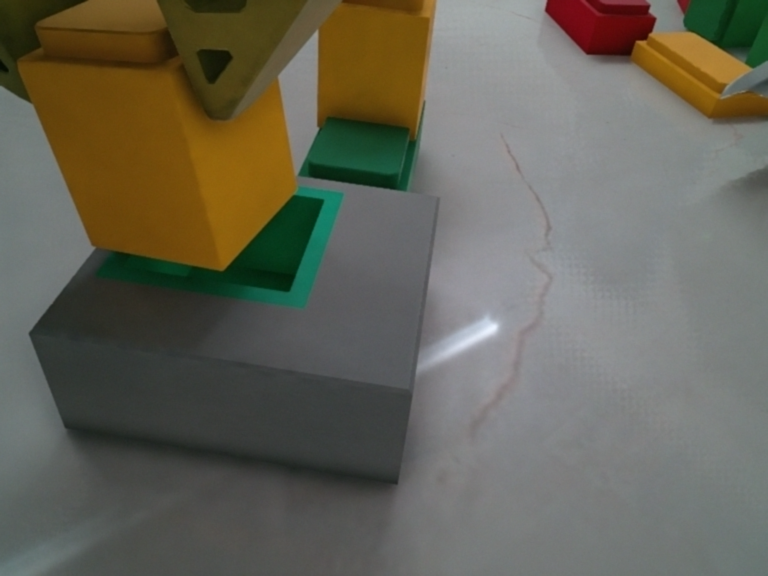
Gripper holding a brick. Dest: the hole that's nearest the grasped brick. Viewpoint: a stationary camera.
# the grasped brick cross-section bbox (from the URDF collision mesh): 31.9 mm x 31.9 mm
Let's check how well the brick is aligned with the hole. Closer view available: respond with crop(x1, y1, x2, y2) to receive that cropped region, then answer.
crop(0, 0, 460, 460)
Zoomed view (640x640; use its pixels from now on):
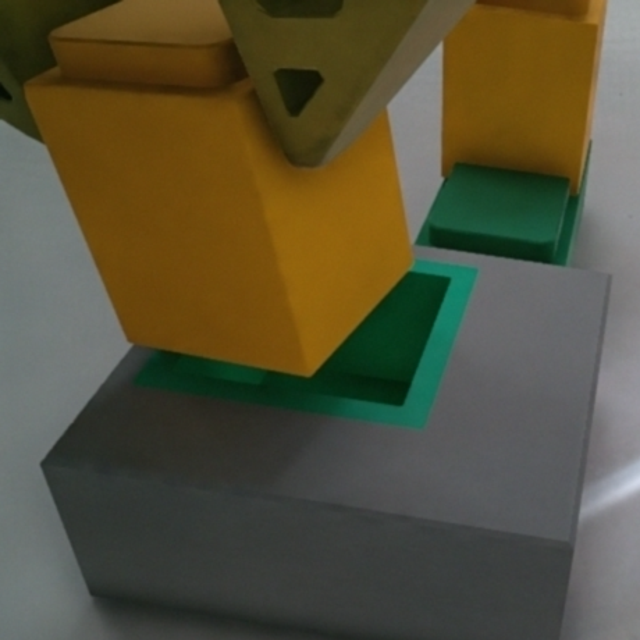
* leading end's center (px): [277, 301]
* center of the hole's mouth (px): [323, 320]
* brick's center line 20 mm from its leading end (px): [242, 181]
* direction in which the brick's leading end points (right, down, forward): [0.07, 0.78, 0.62]
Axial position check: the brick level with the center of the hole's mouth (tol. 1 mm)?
no
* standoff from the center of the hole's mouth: 6.8 mm
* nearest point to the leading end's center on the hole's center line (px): [320, 285]
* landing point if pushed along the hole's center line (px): [281, 336]
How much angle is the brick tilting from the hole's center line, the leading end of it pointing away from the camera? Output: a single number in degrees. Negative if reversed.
-5
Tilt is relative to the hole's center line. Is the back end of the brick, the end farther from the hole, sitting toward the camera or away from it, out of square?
Away from it
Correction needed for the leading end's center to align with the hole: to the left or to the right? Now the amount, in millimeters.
6.8 mm right
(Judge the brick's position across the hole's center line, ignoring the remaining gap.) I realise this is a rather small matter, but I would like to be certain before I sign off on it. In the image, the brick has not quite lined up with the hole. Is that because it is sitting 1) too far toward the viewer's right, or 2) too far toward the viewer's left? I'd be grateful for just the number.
2
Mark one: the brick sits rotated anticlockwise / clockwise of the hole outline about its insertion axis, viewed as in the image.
clockwise
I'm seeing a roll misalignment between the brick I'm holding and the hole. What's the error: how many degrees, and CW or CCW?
13° CW
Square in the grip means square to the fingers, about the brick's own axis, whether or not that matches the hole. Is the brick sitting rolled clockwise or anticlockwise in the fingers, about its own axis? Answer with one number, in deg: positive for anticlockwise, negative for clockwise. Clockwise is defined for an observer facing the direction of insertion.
-5
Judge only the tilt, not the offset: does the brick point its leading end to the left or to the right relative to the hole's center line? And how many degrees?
8° right
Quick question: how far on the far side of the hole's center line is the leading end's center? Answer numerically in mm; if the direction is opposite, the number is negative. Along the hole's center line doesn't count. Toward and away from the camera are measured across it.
-3.6
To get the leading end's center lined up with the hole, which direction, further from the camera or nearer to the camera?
further
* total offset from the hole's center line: 7.7 mm
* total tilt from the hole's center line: 9°
